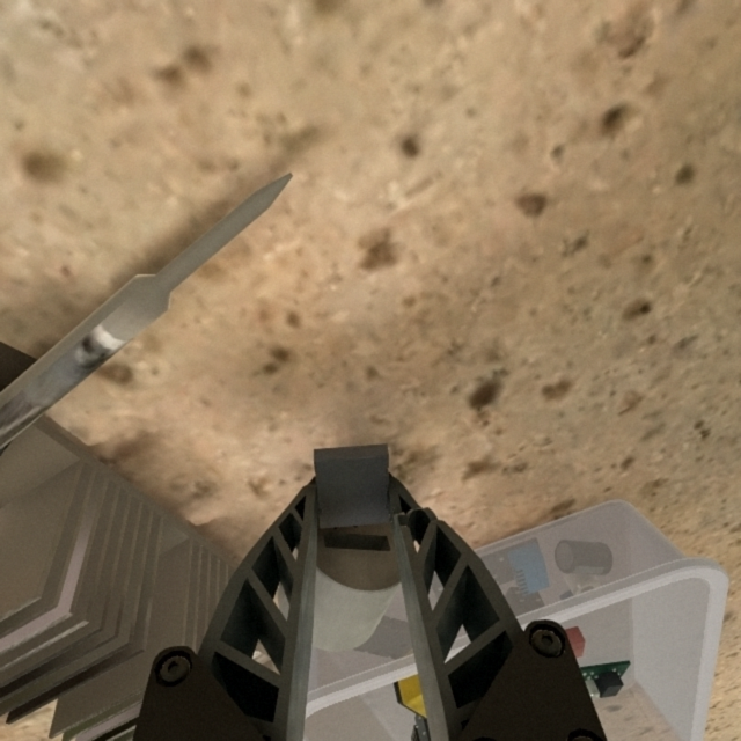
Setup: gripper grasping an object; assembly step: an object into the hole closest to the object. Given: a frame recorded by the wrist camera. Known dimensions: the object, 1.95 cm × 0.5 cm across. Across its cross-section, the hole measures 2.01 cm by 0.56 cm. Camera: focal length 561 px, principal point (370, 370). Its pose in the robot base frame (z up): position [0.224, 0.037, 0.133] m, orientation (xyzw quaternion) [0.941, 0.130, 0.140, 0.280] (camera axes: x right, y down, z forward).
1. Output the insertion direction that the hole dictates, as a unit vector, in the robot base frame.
[0.00, -1.00, 0.00]

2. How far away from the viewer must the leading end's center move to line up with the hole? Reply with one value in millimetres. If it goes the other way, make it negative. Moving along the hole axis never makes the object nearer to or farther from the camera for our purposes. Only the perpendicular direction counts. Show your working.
Leading end at (354, 526), hole at (357, 541)
Gap along the axis ≈ 3.2 mm
Pushed straight in, it lands at (350, 534)
Its miss has a component of 4.0 px away from the viewer
Scale that way ≈ 2.55 px/mm
Offset = 4.0 / 2.55 = 1.6 mm
So: -1.6

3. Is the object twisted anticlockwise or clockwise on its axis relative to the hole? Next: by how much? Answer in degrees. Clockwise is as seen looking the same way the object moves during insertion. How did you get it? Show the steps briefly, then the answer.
Across its leading end, its midline runs from (331, 528) to (376, 524)
Matched to the hole, that would run from (332, 530) to (376, 523)
So it's rolled about 6° clockwise
So: Clockwise, 6°

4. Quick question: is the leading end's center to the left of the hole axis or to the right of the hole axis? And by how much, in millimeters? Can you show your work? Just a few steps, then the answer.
Leading end at (354, 526), hole at (357, 541)
Gap along the axis ≈ 3.2 mm
Pushed straight in, it lands at (350, 534)
Its miss has a component of 8.9 px to the left
Scale that way ≈ 3.47 px/mm
Offset = 8.9 / 3.47 = 2.6 mm
So: Left, 2.6 mm

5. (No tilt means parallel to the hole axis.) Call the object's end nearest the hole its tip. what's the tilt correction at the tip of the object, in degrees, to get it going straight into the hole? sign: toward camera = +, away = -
+8°

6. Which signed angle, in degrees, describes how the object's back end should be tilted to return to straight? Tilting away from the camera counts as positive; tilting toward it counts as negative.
+8°

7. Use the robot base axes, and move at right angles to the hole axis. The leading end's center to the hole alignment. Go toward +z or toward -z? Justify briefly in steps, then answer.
Move to the right ≈ 2.6 mm, along [0.87, 0.00, 0.49]
Move away from the viewer ≈ -1.6 mm, along [0.49, 0.00, -0.87]
z: 2.6 × 0.49 + -1.6 × -0.87 = 2.7 mm
So: +z

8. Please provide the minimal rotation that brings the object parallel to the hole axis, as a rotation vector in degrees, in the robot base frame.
[2, 0, -20]

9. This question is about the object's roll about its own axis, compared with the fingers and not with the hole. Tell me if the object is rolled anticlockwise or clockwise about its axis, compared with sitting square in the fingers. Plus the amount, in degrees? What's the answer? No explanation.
Anticlockwise, 1°

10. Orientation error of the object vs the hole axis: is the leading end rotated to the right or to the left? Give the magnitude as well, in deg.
Right, 18°

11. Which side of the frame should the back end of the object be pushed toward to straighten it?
Right

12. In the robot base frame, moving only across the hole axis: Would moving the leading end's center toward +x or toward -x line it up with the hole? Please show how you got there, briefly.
Move to the right ≈ 2.6 mm, along [0.87, 0.00, 0.49]
Move away from the viewer ≈ -1.6 mm, along [0.49, 0.00, -0.87]
x: 2.6 × 0.87 + -1.6 × 0.49 = 1.5 mm
So: +x

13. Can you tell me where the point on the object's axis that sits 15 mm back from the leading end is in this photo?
(352, 489)

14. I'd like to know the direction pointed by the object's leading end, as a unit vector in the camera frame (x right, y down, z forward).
[0.02, 0.84, 0.54]
